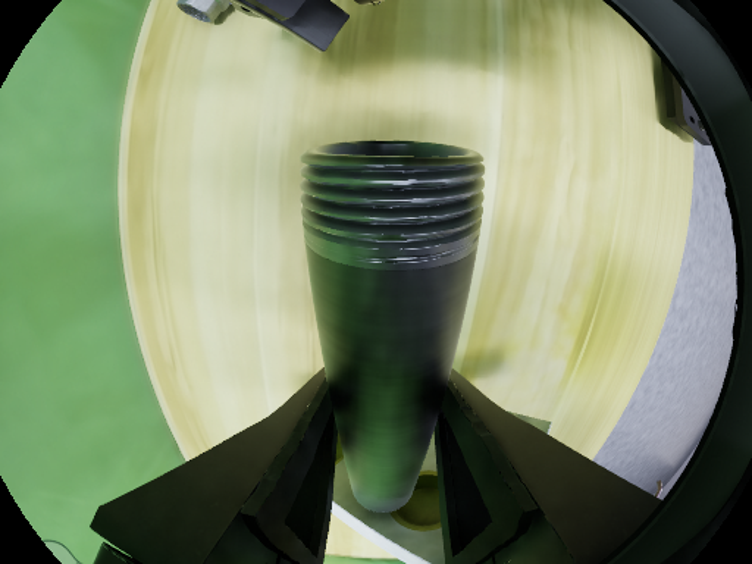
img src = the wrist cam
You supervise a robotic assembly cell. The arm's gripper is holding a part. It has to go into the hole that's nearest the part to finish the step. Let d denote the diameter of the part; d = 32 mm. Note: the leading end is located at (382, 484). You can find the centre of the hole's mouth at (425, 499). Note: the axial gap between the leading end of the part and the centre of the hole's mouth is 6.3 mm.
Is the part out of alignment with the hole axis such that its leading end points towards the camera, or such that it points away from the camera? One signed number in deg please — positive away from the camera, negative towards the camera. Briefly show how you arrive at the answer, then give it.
If it were straight, the part would be seen about 34° from end-on
It's seen about 18° from end-on
Its tail end leans 34 - 18 = 16° towards the camera, so its leading end points away from the camera
Final answer: +16
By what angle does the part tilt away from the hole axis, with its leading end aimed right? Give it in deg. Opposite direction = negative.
-7
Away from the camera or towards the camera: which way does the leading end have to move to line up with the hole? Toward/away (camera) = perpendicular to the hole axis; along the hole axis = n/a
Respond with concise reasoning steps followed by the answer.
Leading end at (382, 484), hole at (425, 499)
Gap along the axis ≈ 6.3 mm
Pushed straight in, it lands at (384, 490)
Its miss has a component of 15.2 px away from the camera
Scale that way ≈ 1.52 px/mm
Offset = 15.2 / 1.52 = 10.0 mm
Final answer: towards
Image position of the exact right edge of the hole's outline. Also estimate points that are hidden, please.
(456, 492)
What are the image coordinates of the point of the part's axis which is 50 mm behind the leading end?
(384, 446)
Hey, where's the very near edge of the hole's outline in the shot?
(431, 525)
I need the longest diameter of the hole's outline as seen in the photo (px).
64 px
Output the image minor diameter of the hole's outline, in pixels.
51 px
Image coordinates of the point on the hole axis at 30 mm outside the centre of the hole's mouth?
(423, 467)
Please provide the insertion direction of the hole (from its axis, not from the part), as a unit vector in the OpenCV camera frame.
[0.14, 0.95, 0.29]
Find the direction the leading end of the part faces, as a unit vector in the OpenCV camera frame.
[0.00, 0.85, 0.53]
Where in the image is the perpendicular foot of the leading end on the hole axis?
(425, 493)
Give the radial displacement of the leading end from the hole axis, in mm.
22.5 mm
